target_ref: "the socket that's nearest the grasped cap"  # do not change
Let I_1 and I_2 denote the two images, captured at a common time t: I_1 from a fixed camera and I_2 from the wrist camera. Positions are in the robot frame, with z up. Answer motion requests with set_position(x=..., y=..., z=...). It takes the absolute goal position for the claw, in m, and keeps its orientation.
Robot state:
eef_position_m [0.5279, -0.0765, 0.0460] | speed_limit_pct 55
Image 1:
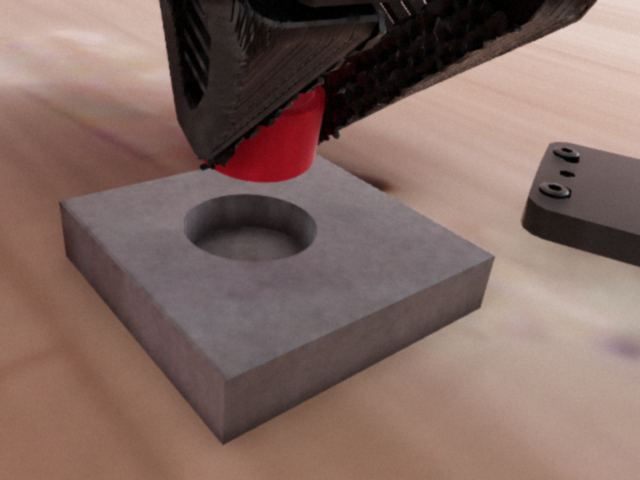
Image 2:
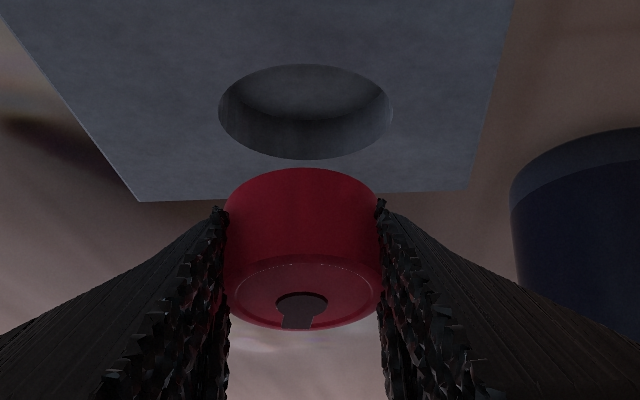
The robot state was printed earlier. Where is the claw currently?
[0.5279, -0.0765, 0.0460]
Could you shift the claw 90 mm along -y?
set_position(x=0.5279, y=-0.1665, z=0.0460)
